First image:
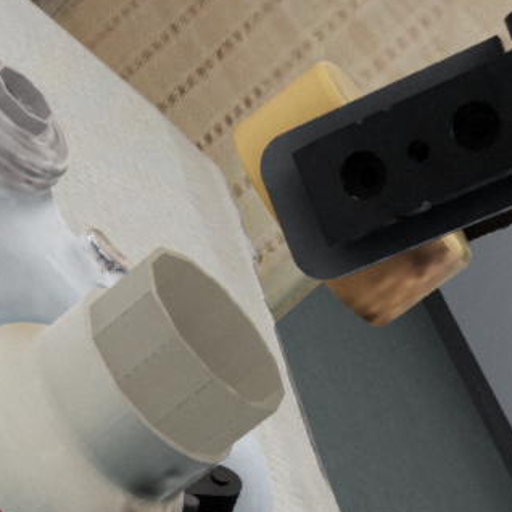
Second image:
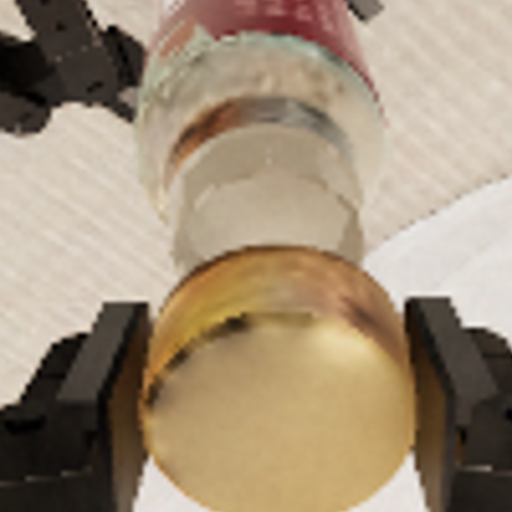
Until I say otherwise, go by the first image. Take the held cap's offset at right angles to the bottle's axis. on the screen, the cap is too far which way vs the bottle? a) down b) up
b

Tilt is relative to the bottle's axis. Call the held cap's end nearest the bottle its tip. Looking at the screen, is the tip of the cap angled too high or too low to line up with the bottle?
Too high

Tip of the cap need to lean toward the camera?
No

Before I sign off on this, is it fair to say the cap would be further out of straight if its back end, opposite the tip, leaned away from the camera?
Yes
